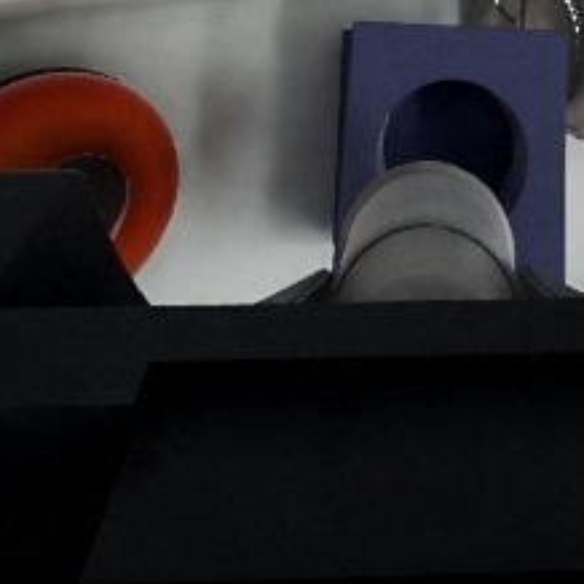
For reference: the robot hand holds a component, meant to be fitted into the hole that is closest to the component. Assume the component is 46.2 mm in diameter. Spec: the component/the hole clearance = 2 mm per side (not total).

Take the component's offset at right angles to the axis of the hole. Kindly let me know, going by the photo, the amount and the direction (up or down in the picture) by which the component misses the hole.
Down, 18.5 mm
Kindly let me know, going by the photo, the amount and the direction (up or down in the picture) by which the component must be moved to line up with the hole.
Up, 18.5 mm
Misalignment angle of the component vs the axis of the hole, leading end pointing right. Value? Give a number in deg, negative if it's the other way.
0.5
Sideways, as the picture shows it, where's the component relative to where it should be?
Too far left
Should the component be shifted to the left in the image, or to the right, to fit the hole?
It should be shifted to the right.
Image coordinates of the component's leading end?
(426, 253)
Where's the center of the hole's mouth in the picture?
(452, 158)
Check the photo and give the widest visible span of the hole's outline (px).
163 px
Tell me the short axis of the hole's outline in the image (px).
152 px
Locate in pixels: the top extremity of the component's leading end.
(427, 160)
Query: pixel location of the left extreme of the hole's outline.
(376, 158)
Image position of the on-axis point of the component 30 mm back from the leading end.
(425, 292)
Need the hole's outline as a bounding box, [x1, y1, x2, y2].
[376, 79, 528, 241]
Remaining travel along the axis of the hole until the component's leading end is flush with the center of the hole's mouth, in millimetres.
Can't tell exactly when looking along the axis: about 25 to 50 mm. A look from the side would settle it.
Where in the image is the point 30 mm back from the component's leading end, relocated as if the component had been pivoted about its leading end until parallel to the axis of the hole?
(427, 289)
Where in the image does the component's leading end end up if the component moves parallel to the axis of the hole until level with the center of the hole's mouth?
(425, 219)
